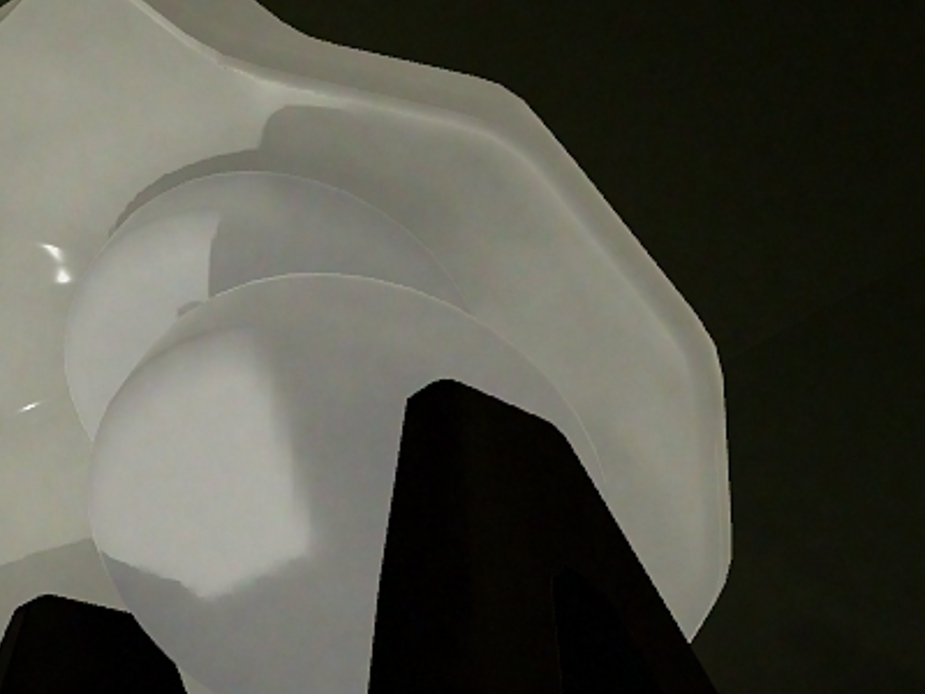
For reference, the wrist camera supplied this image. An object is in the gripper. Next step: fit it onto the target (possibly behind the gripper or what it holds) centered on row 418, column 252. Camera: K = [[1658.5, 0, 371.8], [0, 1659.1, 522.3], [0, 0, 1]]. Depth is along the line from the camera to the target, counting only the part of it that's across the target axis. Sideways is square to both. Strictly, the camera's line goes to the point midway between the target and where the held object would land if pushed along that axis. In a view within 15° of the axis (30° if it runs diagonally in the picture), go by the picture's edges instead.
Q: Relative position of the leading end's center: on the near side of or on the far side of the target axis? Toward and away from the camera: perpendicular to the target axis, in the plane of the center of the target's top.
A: Near side
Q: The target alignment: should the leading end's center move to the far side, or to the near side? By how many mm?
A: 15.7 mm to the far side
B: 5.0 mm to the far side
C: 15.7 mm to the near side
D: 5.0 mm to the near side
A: A
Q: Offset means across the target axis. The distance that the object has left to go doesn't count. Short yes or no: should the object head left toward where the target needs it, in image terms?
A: Yes
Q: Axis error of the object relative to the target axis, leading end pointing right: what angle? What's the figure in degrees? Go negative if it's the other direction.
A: 1
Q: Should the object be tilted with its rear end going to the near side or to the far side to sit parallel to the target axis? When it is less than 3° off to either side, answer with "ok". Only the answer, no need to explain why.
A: ok
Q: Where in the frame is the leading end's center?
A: [368, 481]
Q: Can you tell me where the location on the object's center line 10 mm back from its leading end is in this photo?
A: [333, 552]
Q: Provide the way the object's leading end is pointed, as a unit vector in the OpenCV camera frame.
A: [0.29, -0.60, 0.74]
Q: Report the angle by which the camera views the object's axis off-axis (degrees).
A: 41°
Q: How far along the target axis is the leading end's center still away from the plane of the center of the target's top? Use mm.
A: 18.1 mm
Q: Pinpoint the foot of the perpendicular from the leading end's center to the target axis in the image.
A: [189, 530]
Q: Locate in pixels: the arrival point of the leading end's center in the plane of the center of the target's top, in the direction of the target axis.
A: [420, 365]
